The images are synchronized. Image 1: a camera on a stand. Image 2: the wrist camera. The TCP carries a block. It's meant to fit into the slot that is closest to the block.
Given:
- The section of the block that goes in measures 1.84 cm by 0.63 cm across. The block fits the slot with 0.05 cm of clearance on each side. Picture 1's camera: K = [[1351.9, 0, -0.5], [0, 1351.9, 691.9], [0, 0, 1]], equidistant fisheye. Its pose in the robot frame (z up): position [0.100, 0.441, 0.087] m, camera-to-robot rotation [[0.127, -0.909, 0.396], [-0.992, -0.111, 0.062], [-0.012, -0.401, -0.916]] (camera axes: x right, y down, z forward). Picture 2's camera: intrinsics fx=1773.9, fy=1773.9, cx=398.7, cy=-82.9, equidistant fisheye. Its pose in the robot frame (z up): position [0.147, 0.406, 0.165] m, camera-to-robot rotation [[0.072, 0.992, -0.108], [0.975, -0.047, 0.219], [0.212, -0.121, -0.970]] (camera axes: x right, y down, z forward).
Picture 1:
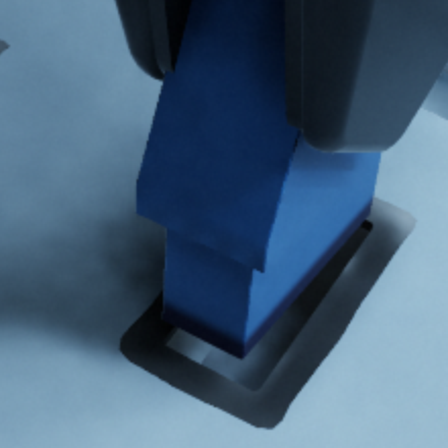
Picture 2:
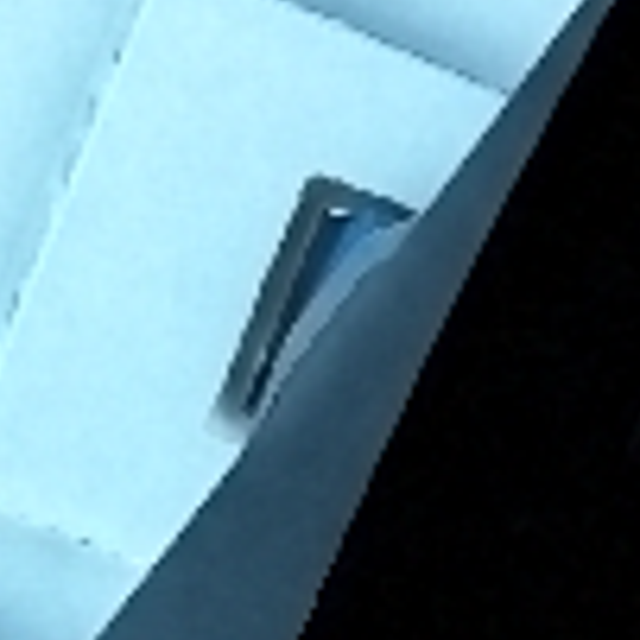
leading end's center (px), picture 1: (271, 263)
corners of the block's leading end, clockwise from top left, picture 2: (345, 217), (409, 248), (315, 439), (250, 410)
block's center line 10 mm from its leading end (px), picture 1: (284, 153)
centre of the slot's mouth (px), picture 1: (274, 280)
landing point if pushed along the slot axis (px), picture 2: (327, 327)
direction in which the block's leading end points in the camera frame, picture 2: [-0.27, 0.05, 0.96]
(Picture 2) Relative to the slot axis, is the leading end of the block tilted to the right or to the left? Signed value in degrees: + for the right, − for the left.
-4
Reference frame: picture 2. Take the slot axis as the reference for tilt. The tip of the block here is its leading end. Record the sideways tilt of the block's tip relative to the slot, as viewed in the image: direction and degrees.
Left, 4°
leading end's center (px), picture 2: (330, 329)
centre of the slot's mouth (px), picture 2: (322, 325)
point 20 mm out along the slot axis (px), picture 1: (322, 65)
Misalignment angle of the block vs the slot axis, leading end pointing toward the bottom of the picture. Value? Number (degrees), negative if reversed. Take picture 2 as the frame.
-4
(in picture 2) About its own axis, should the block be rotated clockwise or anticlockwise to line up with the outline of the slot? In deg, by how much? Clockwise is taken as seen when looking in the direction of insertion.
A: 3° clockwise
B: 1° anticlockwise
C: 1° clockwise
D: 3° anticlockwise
D
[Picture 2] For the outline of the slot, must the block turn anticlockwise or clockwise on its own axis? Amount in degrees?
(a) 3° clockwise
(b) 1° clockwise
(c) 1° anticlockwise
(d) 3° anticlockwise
d
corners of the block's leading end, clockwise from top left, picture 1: (296, 178), (370, 213), (241, 360), (161, 319)
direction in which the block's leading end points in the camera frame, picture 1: [0.06, 0.47, 0.88]
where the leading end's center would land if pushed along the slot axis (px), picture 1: (268, 276)
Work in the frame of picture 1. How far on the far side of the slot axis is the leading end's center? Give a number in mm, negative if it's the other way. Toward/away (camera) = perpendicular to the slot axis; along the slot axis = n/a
0.2
